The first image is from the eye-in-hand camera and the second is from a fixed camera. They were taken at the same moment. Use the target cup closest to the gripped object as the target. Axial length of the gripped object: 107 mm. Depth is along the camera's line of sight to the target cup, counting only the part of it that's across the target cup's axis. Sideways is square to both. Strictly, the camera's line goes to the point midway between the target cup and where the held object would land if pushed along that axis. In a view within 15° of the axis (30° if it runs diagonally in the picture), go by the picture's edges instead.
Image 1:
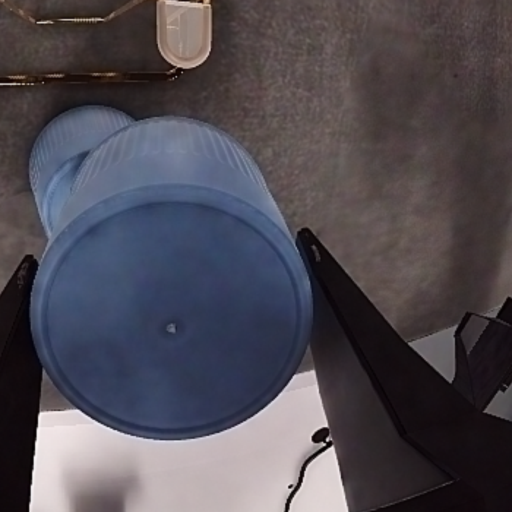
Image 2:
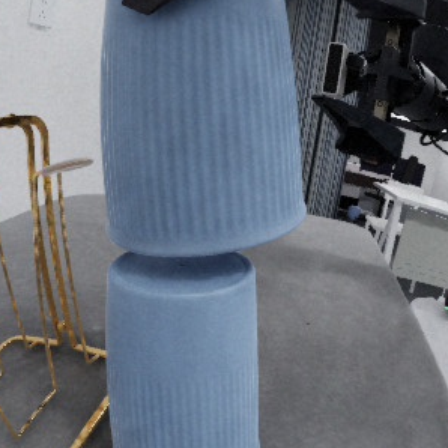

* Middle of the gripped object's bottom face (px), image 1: (168, 219)
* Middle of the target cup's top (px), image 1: (105, 212)
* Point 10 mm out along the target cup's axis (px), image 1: (107, 218)
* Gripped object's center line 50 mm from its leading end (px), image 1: (169, 252)
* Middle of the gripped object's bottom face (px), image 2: (205, 209)
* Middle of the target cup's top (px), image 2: (181, 263)
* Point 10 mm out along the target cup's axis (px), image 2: (182, 238)
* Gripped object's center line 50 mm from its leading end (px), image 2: (197, 93)
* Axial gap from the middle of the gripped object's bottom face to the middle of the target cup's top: 16 mm
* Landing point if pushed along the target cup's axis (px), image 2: (203, 244)
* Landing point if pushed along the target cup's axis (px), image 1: (161, 210)
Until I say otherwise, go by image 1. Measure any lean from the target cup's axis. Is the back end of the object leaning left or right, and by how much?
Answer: Left, 8°
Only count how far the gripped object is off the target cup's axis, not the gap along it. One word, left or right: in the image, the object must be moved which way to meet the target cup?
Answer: left
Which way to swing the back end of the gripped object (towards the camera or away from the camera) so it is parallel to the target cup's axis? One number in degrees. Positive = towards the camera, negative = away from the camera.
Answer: -9
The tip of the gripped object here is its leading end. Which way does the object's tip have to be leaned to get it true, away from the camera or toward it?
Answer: Toward
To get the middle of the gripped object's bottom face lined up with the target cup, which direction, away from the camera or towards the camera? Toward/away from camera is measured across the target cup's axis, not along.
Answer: Towards
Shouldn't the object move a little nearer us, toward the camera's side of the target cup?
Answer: Yes
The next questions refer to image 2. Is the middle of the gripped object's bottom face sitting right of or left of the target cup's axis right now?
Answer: Right
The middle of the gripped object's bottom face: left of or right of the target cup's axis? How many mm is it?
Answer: Right, 9 mm
